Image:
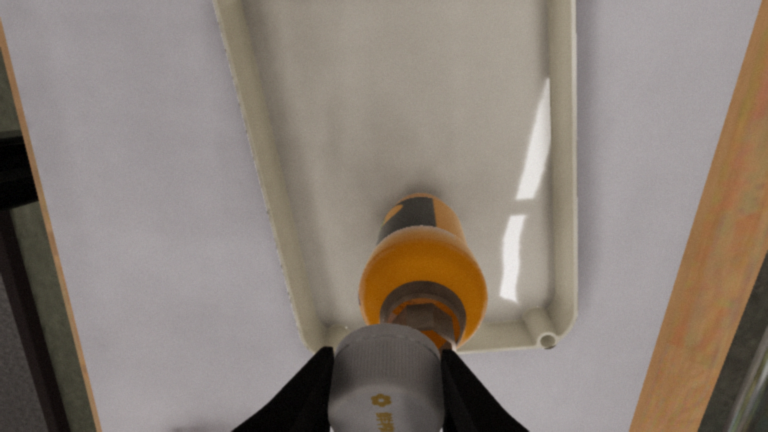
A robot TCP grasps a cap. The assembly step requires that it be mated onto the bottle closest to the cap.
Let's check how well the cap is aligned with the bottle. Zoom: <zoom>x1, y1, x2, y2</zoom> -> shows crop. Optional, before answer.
<zoom>260, 140, 520, 400</zoom>
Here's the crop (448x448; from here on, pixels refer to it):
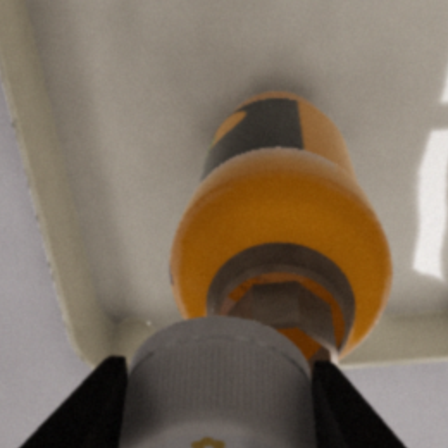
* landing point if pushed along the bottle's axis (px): (227, 301)
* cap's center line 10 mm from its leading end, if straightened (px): (214, 421)
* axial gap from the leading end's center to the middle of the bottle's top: 24.0 mm
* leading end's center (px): (219, 379)
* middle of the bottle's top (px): (281, 372)
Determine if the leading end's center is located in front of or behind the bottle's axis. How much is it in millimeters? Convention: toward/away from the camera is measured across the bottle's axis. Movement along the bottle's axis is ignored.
in front, 16.5 mm
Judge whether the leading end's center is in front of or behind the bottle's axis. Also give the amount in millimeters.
in front, 16.5 mm
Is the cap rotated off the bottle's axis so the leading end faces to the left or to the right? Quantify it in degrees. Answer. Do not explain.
left, 3°
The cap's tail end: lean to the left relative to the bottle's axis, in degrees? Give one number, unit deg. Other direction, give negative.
-3
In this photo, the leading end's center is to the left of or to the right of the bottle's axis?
left
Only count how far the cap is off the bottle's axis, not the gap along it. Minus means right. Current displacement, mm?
11.7 mm
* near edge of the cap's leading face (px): (220, 314)
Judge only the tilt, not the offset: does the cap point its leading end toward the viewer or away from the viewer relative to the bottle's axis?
toward
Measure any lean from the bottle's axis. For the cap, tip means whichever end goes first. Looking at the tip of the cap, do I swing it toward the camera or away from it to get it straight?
Away
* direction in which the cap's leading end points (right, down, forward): [0.03, -0.52, 0.86]
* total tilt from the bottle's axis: 13°
